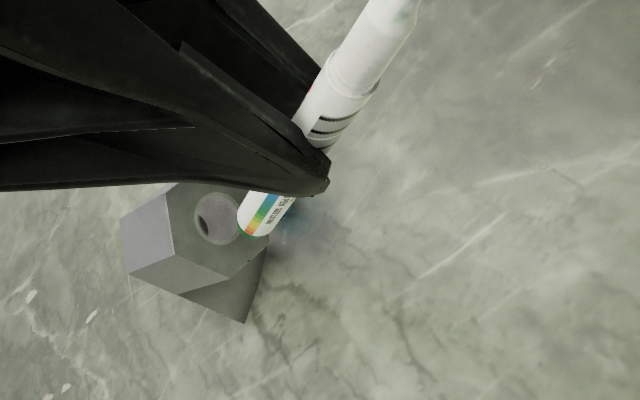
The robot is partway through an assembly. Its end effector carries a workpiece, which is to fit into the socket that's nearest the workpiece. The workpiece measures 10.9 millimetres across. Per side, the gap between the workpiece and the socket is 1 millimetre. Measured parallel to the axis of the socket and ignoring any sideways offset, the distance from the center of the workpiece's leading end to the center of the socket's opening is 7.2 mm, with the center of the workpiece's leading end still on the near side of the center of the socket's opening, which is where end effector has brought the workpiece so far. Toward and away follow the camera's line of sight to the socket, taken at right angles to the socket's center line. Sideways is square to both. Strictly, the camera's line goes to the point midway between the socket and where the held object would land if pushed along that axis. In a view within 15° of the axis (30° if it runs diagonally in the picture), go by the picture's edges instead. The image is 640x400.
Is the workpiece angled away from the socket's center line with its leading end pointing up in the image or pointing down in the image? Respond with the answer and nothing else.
Down

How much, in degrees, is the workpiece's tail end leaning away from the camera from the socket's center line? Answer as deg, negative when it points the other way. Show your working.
Leading end at (251, 224)
50 mm back along its center line: (290, 166)
If it were straight, that would be at (346, 186)
The difference has a component of 38.1 px toward the camera
At about 3.64 px/mm, that's 38.1 / 3.64 = 10.5 mm
Its tail end leans asin(10.5 / 50) = 12° that way, so its leading end points away from the camera
Answer: -12

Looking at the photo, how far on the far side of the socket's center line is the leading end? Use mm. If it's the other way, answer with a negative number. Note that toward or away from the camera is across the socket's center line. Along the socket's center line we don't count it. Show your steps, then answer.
Leading end at (251, 224), socket at (219, 218)
Gap along the axis ≈ 7.2 mm
Pushed straight in, it lands at (241, 228)
Its miss has a component of 16.1 px away from the camera
Scale that way ≈ 3.14 px/mm
Offset = 16.1 / 3.14 = 5.1 mm
Answer: 5.1

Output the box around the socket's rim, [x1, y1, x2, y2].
[198, 196, 239, 240]

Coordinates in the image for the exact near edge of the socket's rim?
(199, 226)

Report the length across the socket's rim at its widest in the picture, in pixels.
45 px

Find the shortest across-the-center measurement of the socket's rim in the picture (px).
40 px

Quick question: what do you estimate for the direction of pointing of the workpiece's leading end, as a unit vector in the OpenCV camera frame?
[-0.25, 0.29, 0.92]

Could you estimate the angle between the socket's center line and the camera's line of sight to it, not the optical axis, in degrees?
26°
